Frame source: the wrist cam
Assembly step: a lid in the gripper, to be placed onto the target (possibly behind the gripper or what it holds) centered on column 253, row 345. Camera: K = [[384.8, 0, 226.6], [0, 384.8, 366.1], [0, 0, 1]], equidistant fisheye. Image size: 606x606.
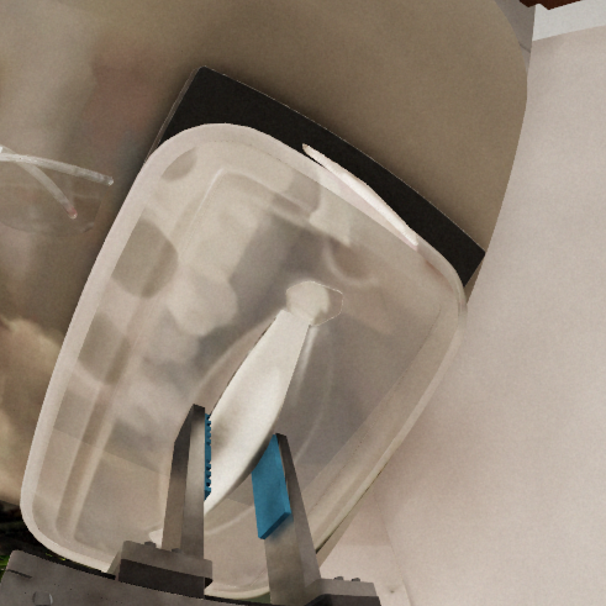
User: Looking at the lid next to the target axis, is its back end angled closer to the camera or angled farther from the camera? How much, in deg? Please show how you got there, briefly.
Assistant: If it were straight, the lid would be seen about 38° from end-on
It's seen about 31° from end-on
Its back end leans 38 - 31 = 7° closer to the camera, so its leading end points farther from the camera
Answer: 7° closer
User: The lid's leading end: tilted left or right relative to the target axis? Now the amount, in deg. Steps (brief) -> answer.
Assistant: Leading end at [236, 425]
10 mm back along its center line: [240, 435]
If it were straight, that would be at [237, 437]
The difference has a component of 3.1 px right
At about 2.07 px/mm, that's 3.1 / 2.07 = 1.5 mm
Its back end leans asin(1.5 / 10) = 9° that way, so its leading end points left
Answer: 9° left
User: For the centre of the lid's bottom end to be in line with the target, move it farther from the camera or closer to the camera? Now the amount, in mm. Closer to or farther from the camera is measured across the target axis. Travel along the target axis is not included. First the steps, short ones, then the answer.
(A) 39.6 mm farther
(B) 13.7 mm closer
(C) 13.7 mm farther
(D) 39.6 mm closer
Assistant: Leading end at [236, 425], target at [253, 345]
Gap along the axis ≈ 61.2 mm
Pushed straight on, it lands at [235, 366]
Its miss has a component of 19.3 px farther from the camera
Scale that way ≈ 1.41 px/mm
Offset = 19.3 / 1.41 = 13.7 mm
Answer: B
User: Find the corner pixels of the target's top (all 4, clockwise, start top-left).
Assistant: [201, 64], [488, 253], [279, 517], [49, 428]
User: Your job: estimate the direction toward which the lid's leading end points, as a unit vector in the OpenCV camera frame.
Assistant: [-0.13, -0.36, 0.93]
